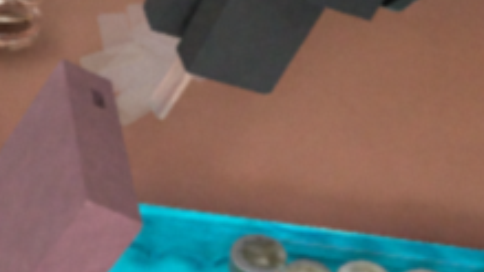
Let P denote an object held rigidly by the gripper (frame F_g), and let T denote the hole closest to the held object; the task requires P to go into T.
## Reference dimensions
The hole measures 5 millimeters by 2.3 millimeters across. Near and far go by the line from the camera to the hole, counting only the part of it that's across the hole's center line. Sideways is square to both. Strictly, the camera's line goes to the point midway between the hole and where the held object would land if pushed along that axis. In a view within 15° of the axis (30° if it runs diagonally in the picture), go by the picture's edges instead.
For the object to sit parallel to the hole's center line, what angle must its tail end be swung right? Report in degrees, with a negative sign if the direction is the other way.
2.4

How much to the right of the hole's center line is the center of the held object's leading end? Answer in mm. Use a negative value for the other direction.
8.9

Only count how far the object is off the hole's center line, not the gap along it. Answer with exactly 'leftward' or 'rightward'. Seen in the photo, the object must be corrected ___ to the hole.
leftward

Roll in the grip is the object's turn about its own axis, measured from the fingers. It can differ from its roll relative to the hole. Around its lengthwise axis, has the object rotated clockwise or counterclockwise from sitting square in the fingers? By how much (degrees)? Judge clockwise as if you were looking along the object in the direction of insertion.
Hard to tell from this view: probably between 3.0 degrees counterclockwise and 43.0 degrees counterclockwise. A closer look or another angle would help.

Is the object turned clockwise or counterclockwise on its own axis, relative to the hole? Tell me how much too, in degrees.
Can't tell exactly from this view: somewhere between 2.0 degrees counterclockwise and 43.0 degrees counterclockwise. A closer look or another angle would help.

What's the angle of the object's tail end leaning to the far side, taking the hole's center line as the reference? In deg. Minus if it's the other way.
-1.0

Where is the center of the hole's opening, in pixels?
(98, 98)

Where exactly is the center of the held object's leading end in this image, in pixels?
(155, 111)

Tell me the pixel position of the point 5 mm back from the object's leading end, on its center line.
(171, 88)

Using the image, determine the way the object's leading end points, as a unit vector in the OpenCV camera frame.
[-0.45, 0.71, 0.54]

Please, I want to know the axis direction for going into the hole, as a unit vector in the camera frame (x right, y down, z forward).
[-0.49, 0.69, 0.53]

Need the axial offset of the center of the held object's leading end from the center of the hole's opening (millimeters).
3.8

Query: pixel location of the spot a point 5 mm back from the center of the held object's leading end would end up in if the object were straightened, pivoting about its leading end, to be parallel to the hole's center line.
(172, 88)

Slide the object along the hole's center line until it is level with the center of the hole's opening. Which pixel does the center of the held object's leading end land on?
(142, 128)
